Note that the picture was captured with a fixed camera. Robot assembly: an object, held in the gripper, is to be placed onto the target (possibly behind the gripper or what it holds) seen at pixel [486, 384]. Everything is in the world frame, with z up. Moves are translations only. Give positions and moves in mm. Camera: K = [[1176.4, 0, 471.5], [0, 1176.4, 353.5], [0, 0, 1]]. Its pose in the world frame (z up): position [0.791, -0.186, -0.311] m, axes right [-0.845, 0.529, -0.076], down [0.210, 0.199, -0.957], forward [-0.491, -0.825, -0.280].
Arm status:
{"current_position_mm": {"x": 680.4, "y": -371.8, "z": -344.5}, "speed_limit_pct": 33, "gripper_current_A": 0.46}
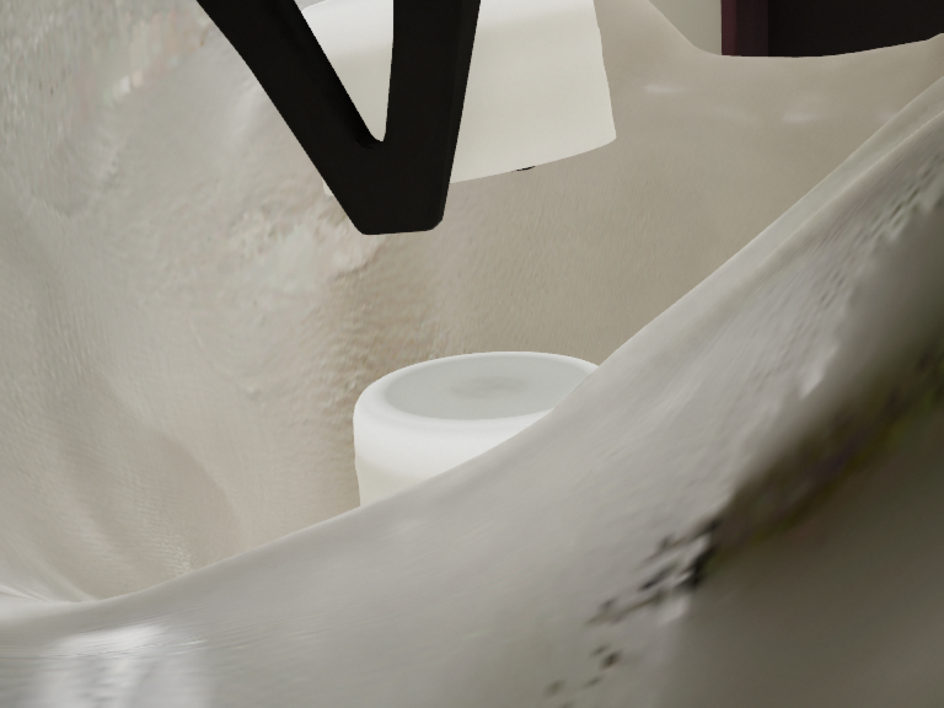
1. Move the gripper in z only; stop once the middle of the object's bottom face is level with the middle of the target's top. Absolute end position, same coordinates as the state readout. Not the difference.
{"x": 680.4, "y": -371.8, "z": -386.8}

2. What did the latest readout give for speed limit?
33%
